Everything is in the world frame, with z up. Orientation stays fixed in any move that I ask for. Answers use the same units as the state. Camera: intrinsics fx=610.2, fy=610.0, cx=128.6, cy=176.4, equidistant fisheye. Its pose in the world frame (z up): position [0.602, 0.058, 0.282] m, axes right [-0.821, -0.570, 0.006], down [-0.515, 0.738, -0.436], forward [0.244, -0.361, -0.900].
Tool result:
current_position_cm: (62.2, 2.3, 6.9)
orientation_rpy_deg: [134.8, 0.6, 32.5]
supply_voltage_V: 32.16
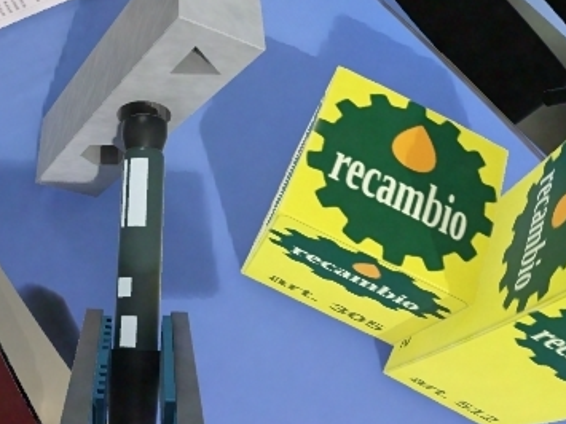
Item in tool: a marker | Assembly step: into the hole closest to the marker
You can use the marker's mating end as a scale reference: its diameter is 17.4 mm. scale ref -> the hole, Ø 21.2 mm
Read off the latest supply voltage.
32.16 V
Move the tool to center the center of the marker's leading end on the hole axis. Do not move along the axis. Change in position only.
(0.1, 0.0, 0.0)
